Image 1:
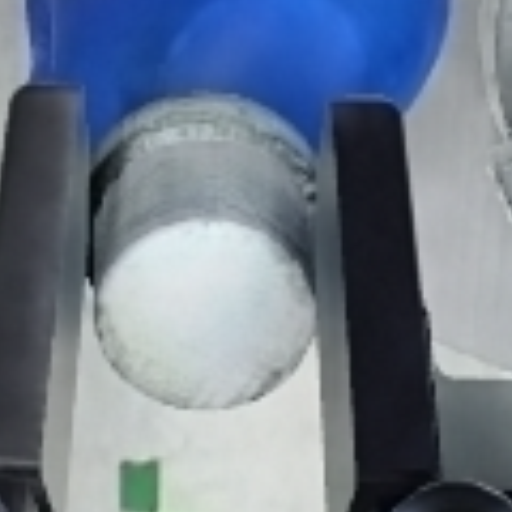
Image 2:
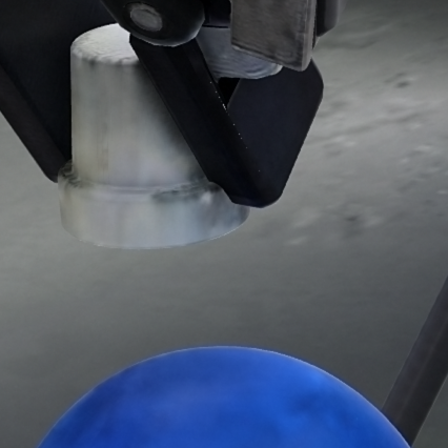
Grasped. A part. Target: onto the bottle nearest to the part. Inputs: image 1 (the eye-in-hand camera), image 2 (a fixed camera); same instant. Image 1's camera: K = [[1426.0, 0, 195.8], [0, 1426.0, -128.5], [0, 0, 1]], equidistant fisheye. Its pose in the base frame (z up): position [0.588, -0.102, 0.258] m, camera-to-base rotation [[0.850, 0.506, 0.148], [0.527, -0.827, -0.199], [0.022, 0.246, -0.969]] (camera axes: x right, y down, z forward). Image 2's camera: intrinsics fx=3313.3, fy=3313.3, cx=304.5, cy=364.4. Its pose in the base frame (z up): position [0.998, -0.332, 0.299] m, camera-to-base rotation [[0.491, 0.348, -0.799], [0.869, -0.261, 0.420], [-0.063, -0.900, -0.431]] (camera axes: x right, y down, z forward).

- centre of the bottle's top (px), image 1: (241, 126)
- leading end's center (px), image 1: (203, 206)
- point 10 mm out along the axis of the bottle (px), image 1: (246, 163)
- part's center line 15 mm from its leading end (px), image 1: (204, 271)
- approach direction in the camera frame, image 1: [-0.02, -0.25, 0.97]
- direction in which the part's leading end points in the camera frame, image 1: [0.00, -0.18, 0.98]
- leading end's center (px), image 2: (156, 218)
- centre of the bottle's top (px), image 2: (198, 362)
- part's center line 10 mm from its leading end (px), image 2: (151, 146)
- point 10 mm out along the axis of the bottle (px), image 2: (193, 295)
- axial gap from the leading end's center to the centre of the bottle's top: 20 mm
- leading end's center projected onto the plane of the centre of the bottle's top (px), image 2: (168, 356)
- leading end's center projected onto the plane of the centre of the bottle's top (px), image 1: (198, 124)
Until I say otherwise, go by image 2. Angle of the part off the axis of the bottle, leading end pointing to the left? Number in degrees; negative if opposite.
1.1
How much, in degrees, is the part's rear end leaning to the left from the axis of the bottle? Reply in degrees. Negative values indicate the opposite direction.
-1.1
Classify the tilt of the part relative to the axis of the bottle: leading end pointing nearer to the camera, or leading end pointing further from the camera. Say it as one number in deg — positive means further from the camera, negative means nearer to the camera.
-3.6
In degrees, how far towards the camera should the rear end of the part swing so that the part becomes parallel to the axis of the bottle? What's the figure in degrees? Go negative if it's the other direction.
3.6
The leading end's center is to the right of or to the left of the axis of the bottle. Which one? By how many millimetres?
4 mm left
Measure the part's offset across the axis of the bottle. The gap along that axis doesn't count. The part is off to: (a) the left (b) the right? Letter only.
a
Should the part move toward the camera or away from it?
toward
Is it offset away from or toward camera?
Away
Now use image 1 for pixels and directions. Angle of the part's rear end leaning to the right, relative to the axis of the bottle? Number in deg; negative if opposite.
-0.7
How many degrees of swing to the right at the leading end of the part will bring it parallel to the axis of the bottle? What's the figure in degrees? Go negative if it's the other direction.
-0.7
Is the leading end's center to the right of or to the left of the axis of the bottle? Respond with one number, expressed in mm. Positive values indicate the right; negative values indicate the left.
-5
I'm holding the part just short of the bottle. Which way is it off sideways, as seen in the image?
Left.
